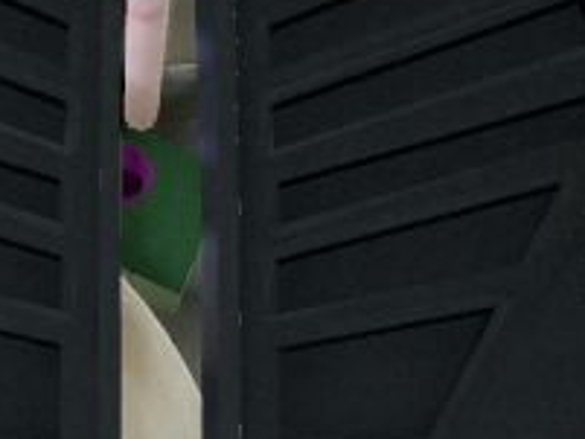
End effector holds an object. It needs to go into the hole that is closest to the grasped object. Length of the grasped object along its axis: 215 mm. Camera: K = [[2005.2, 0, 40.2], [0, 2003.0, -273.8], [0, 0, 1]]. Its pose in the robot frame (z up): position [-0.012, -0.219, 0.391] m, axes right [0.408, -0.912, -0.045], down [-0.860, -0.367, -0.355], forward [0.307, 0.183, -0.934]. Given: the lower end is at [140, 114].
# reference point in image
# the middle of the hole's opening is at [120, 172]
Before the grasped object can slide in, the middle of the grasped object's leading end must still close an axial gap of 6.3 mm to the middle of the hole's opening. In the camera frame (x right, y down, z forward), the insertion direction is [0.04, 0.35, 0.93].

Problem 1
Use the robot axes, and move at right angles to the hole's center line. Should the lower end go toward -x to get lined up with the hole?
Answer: yes
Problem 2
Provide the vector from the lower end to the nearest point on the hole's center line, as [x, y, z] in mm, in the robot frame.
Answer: [-9.5, -0.4, 0.0]
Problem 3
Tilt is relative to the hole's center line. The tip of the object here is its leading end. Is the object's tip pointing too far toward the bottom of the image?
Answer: No
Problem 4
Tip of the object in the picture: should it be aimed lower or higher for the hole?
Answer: lower
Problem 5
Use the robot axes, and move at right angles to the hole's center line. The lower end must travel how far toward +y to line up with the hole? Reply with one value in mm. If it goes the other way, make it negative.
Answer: -0.4
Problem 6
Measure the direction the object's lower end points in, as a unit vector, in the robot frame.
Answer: [0.04, 0.02, -1.00]
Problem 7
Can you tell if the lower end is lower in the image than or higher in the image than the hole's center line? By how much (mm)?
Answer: 8.8 mm higher
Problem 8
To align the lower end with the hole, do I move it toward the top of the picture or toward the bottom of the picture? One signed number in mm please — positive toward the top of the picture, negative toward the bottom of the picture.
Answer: -8.8
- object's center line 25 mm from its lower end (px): [141, 93]
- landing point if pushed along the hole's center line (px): [140, 120]
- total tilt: 2 degrees
